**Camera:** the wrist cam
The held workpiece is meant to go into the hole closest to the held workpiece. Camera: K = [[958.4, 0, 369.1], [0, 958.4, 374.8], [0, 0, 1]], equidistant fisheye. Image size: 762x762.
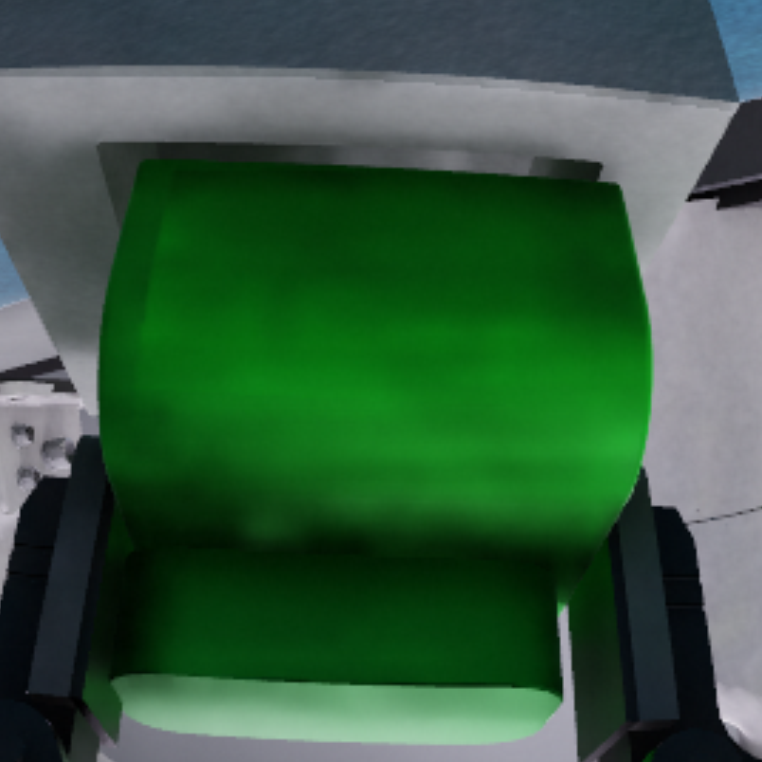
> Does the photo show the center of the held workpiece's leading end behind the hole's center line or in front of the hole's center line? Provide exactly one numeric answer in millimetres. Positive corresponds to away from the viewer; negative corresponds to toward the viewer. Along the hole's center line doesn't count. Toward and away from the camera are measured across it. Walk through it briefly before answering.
Leading end at (369, 324), hole at (342, 282)
Gap along the axis ≈ 7.4 mm
Pushed straight in, it lands at (370, 281)
Its miss has a component of 1.5 px toward the viewer
Scale that way ≈ 3.37 px/mm
Offset = 1.5 / 3.37 = 0.4 mm
So: -0.4
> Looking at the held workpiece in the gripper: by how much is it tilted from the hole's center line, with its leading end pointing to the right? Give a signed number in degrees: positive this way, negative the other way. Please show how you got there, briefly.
Leading end at (369, 324)
50 mm back along its center line: (363, 650)
If it were straight, that would be at (367, 667)
The difference has a component of 5.4 px to the left
At about 8.02 px/mm, that's 5.4 / 8.02 = 0.7 mm
Its tail end leans asin(0.7 / 50) = 1° that way, so its leading end points to the right
So: 1
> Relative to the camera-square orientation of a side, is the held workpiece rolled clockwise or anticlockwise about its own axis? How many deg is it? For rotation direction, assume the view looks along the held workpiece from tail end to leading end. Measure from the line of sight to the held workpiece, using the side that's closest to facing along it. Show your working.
Across its leading end, its midline runs from (165, 316) to (571, 334)
Square to the camera, that would run from (166, 321) to (573, 329)
So it's rolled about 2° clockwise
So: 2° clockwise
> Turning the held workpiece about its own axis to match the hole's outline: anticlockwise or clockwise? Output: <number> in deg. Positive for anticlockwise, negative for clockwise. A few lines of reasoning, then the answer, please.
Across its leading end, its midline runs from (165, 316) to (571, 334)
Matched to the hole, that would run from (164, 314) to (571, 336)
So it's rolled about 1° anticlockwise
So: -1
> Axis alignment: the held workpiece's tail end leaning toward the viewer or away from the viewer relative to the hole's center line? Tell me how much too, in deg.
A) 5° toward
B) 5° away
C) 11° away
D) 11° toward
D
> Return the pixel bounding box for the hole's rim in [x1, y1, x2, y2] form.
[94, 141, 605, 380]
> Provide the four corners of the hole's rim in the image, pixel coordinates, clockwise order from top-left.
(94, 141), (605, 161), (508, 380), (161, 369)
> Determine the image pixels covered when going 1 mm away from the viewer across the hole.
3.4
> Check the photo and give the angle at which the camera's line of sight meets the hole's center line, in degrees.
59
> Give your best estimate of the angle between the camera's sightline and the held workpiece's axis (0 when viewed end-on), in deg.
51
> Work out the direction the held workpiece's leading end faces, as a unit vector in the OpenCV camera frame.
[0.02, -0.81, 0.59]
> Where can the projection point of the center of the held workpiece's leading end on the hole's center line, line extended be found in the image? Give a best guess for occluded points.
(341, 325)
